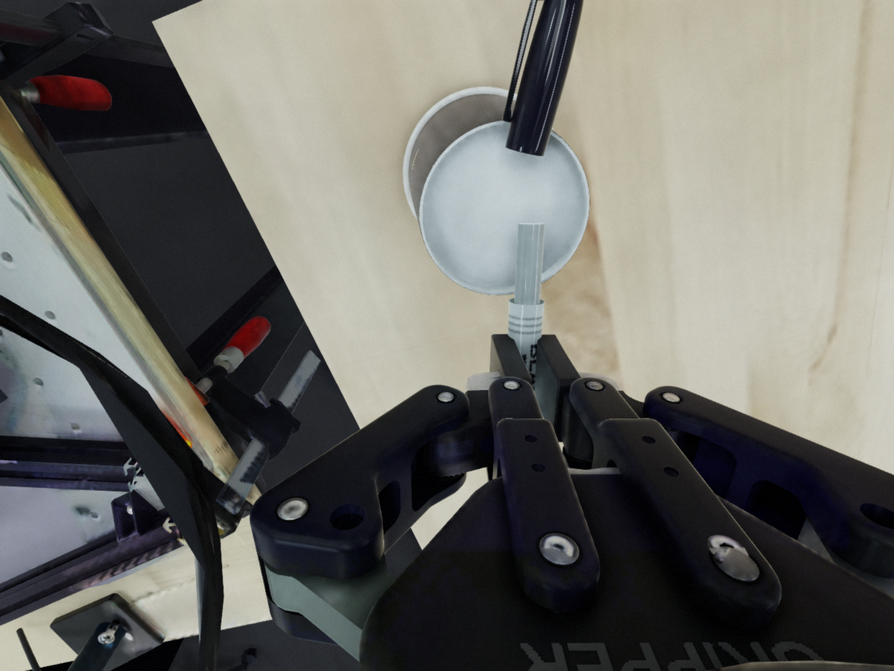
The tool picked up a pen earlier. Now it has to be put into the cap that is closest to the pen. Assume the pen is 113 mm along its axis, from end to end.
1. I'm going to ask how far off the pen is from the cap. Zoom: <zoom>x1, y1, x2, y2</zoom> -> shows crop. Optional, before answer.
<zoom>400, 110, 650, 360</zoom>
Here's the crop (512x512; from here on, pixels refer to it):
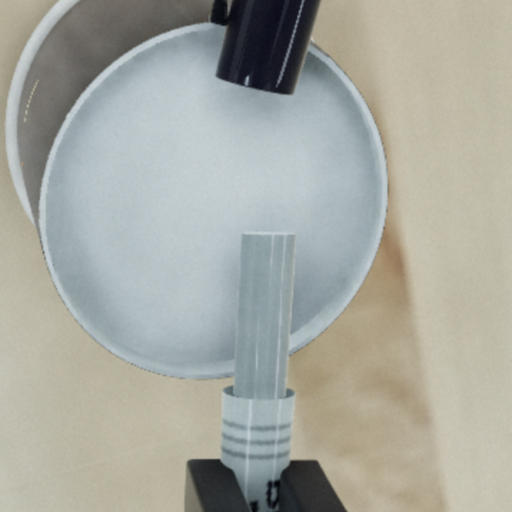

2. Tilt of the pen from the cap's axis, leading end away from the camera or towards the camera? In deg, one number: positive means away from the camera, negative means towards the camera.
+8

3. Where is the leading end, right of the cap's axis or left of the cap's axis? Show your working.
Leading end at (268, 233), cap at (253, 86)
Gap along the axis ≈ 20.8 mm
Pushed straight in, it lands at (307, 100)
Its miss has a component of 55.5 px right
Scale that way ≈ 6.48 px/mm
Offset = 55.5 / 6.48 = 8.6 mm
Answer: right

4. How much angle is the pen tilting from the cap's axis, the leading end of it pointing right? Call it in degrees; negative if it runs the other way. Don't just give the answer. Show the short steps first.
Leading end at (268, 233)
30 mm back along its center line: (258, 411)
If it were straight, that would be at (220, 398)
The difference has a component of 39.1 px right
At about 5.73 px/mm, that's 39.1 / 5.73 = 6.8 mm
Its tail end leans asin(6.8 / 30) = 13° that way, so its leading end points left
Answer: -13

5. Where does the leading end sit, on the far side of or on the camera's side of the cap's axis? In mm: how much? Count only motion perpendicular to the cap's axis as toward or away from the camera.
Hard to tell from this view: probably between 10.0 mm to the camera's side and 5.0 mm to the far side. I'd look again from closer, or from another side.
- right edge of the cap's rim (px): (286, 94)
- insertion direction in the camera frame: [0.20, -0.87, -0.45]
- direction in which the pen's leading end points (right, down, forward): [0.00, -0.95, -0.30]
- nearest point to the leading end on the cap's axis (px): (218, 218)
